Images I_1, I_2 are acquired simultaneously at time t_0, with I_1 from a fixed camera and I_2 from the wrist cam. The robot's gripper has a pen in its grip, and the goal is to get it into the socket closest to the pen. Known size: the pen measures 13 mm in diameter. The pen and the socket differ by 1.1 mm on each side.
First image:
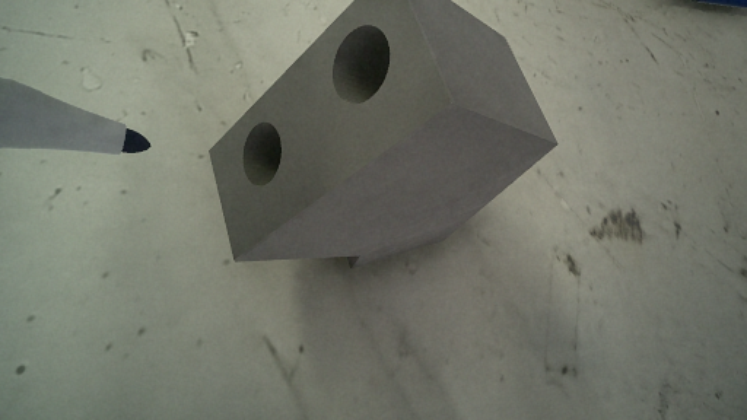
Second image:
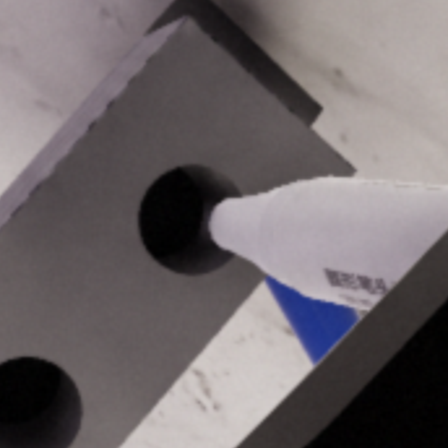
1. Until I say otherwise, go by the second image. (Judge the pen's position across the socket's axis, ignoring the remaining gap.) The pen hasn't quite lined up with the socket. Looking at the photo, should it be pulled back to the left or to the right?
It should be pulled back to the right.
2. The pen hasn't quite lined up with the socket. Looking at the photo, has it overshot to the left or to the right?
It has overshot to the left.
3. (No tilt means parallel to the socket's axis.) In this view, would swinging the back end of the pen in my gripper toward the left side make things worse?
No
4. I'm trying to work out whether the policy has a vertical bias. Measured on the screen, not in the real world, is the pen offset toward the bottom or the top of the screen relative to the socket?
Top
